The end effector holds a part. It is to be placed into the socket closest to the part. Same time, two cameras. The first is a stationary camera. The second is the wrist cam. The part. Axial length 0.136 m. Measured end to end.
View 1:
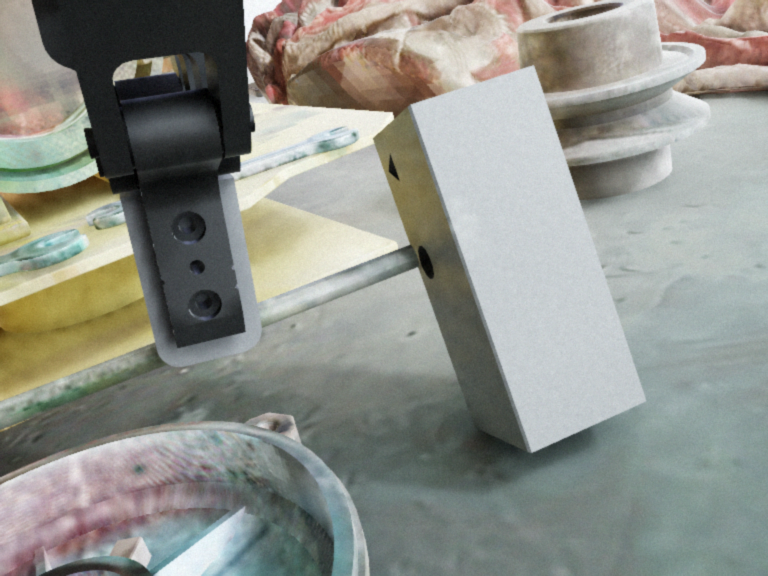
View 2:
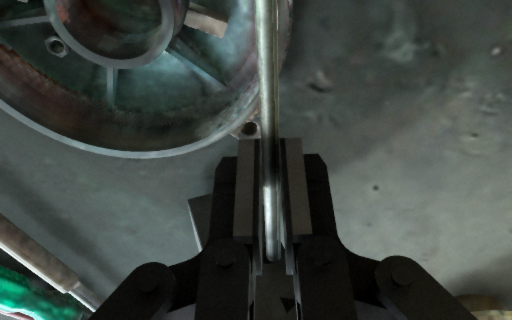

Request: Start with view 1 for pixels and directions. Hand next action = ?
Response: Move the part 2.5 mm down in the image and 1.7 mm toward the camera. Then slide it straight in.
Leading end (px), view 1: [413, 255]
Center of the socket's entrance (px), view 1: [425, 262]
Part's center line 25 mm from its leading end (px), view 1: [315, 293]
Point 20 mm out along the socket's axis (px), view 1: [347, 291]
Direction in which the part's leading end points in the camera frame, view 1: [0.91, -0.36, 0.21]
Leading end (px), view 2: [273, 255]
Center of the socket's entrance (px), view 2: [267, 255]
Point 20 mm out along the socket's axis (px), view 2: [265, 223]
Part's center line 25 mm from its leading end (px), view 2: [272, 213]
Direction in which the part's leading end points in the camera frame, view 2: [0.05, 0.76, 0.64]
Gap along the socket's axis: 1.7 mm
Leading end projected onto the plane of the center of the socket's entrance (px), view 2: [273, 258]
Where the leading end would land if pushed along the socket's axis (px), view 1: [420, 253]
